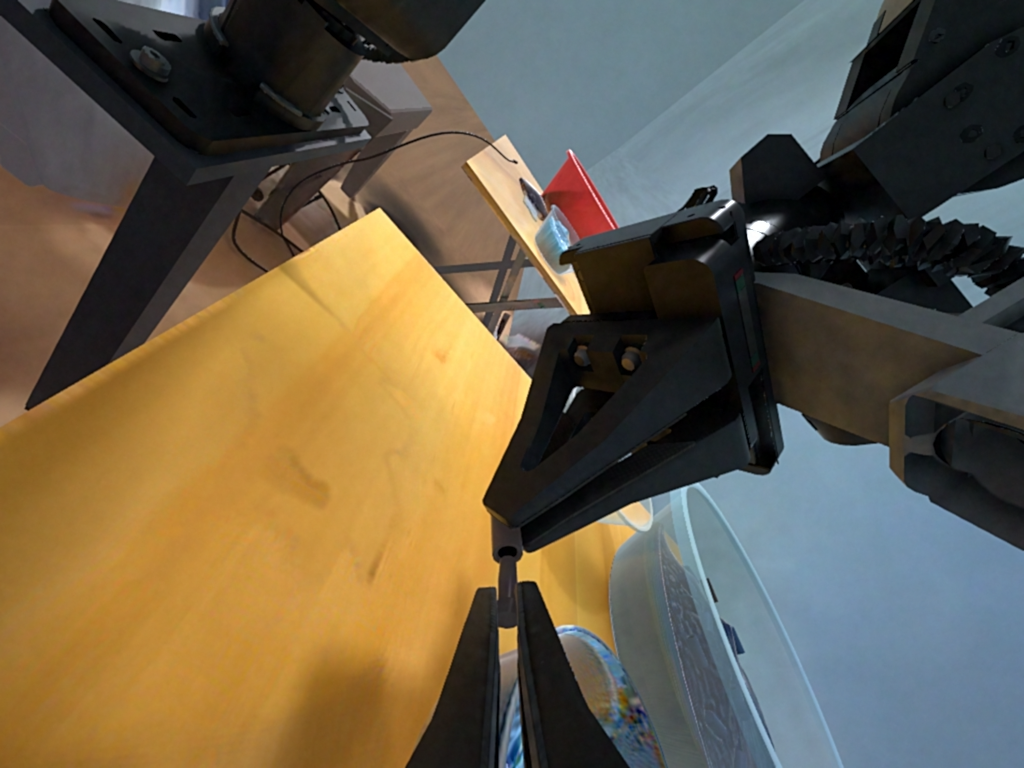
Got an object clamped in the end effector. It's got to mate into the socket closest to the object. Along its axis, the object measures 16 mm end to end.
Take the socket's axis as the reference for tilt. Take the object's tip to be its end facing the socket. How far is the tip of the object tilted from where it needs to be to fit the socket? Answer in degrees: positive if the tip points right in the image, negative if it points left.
+4°
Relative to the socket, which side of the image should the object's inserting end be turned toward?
Left
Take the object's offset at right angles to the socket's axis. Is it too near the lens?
No
